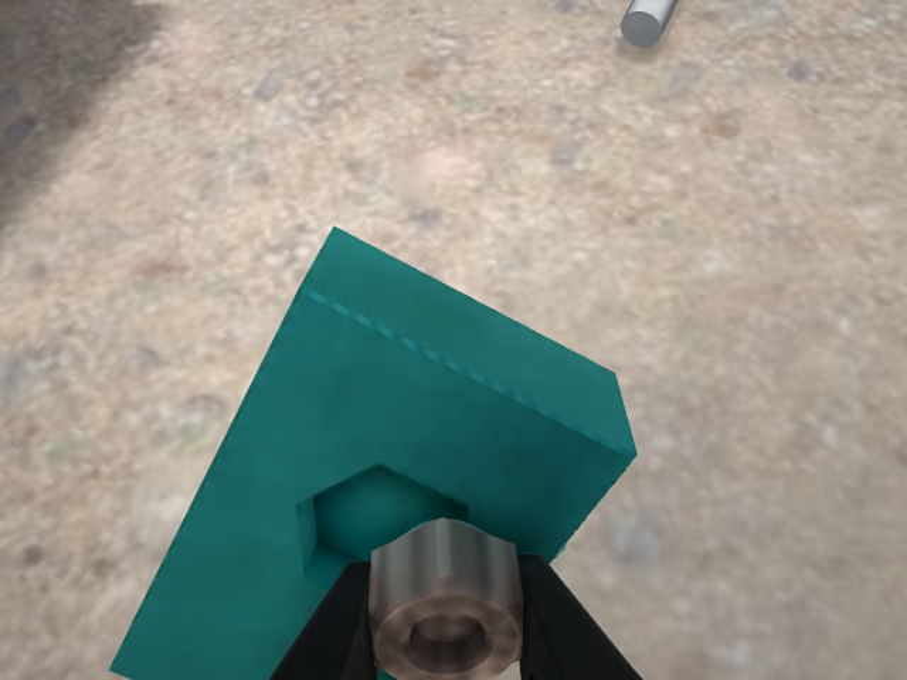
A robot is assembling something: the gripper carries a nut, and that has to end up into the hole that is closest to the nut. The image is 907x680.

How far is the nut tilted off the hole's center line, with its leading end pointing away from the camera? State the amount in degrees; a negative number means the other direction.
-4
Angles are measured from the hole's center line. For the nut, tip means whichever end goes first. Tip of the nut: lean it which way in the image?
Right
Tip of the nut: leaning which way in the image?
Left
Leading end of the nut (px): [443, 552]
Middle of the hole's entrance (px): [383, 544]
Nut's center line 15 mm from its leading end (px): [447, 641]
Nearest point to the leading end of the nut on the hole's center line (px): [382, 547]
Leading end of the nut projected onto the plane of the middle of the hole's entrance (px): [443, 549]
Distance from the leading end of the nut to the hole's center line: 9 mm
